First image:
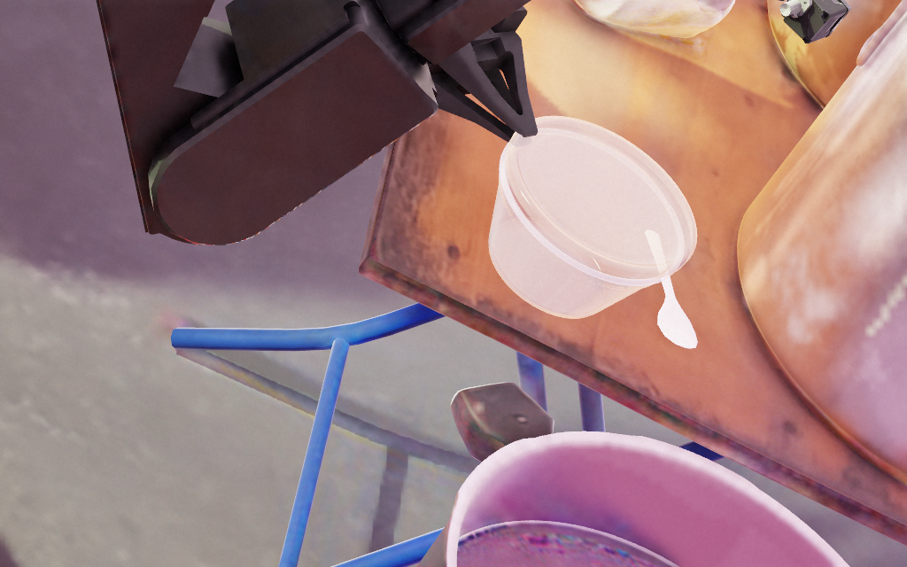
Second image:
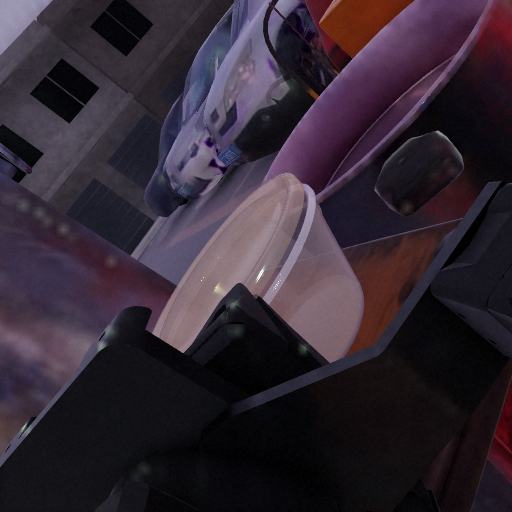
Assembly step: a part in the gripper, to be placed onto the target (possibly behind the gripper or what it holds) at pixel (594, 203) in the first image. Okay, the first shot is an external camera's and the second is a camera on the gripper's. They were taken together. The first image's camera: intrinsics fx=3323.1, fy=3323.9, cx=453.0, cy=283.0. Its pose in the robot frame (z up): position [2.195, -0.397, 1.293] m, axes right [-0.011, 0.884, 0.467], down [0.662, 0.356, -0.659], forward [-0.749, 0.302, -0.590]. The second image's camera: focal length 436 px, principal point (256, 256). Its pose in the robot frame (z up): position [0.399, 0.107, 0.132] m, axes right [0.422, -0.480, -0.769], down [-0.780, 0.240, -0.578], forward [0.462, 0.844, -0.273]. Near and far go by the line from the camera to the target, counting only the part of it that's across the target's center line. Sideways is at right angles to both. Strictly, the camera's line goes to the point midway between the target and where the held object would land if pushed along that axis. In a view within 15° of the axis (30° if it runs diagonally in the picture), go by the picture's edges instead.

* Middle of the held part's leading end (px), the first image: (598, 200)
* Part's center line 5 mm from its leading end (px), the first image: (602, 194)
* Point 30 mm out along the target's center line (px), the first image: (616, 173)
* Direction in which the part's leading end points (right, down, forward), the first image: [-0.46, 0.67, 0.58]
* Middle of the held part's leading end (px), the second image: (222, 276)
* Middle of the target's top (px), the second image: (229, 277)
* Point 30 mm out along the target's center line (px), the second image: (188, 247)
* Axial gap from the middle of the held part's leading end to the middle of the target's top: 3 mm
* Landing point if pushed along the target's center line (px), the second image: (226, 279)
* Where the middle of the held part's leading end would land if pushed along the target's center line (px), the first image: (596, 203)

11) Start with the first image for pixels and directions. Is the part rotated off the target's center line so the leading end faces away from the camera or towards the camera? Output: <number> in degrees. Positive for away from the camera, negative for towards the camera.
0

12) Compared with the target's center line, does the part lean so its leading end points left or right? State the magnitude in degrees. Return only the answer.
1° right

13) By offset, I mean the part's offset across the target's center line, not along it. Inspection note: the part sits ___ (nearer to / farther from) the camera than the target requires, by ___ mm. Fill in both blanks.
Farther from, 2 mm

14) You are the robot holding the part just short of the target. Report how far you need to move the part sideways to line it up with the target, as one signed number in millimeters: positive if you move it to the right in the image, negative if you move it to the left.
-1 mm

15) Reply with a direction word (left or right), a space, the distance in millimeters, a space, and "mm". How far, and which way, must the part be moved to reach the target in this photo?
left 1 mm

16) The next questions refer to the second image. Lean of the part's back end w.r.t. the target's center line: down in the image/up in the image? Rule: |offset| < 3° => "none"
none

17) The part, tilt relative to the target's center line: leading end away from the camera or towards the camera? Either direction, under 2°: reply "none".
none
